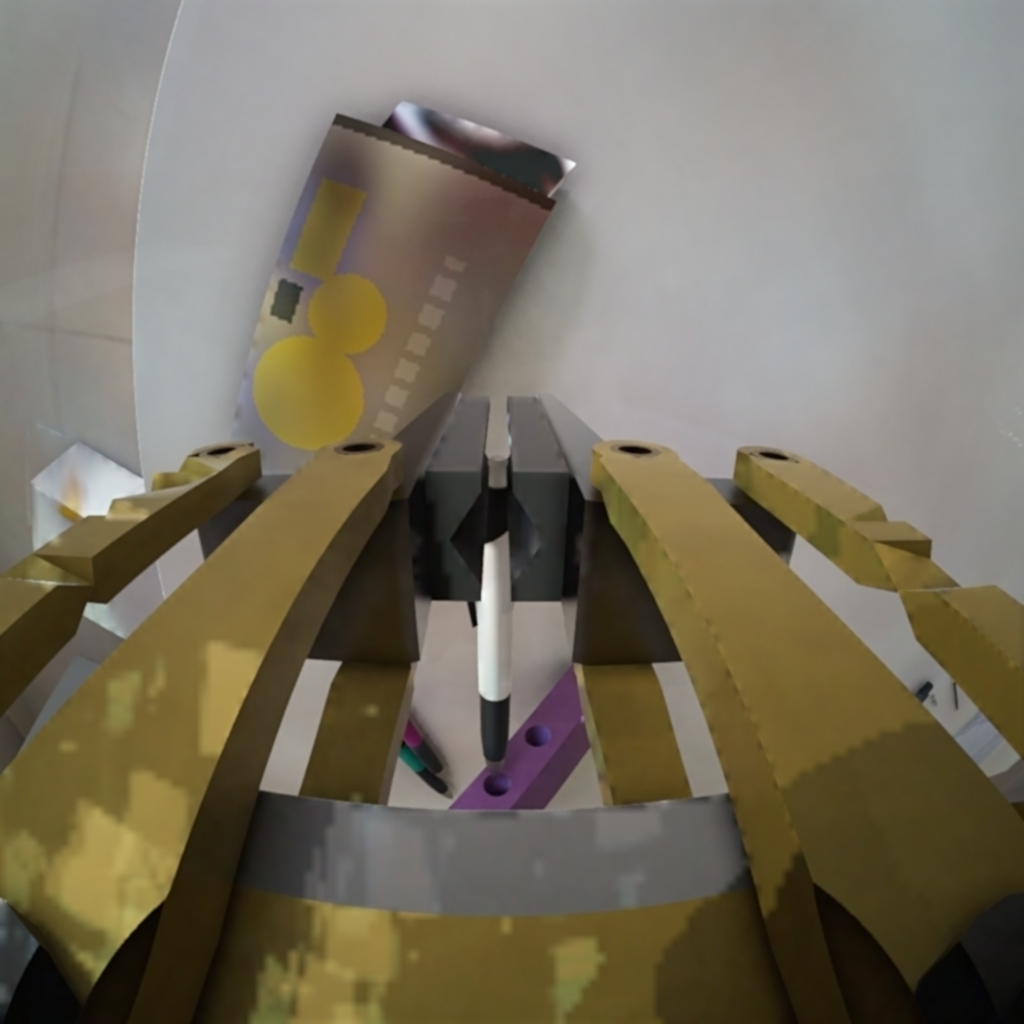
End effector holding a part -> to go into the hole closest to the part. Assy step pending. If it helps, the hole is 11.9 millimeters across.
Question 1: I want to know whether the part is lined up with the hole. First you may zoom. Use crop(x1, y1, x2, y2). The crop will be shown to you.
crop(450, 710, 550, 810)
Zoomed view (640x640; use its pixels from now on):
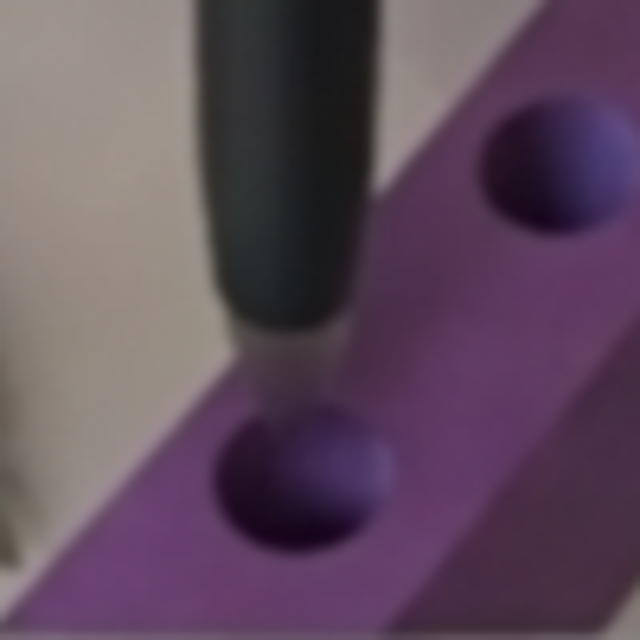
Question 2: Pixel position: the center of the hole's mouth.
(300, 477)
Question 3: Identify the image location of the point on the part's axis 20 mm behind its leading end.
(286, 252)
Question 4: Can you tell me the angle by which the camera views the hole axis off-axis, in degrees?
27.4
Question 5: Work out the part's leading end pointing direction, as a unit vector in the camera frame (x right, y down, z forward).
[-0.03, 0.89, 0.45]
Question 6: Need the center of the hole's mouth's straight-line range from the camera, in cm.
22.9 cm
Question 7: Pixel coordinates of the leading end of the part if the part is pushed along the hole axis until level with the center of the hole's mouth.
(298, 476)
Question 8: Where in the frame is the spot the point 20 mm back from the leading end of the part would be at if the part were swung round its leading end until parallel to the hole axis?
(246, 282)
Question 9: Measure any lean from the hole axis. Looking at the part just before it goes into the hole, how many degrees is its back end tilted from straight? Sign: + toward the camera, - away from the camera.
-4.7°
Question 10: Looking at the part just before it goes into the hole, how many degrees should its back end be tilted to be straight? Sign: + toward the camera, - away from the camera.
+4.7°
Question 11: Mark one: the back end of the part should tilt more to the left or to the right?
left
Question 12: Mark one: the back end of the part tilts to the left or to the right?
right
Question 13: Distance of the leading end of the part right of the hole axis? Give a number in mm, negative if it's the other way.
-0.1
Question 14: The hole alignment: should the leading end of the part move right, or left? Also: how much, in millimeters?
0.1 mm right
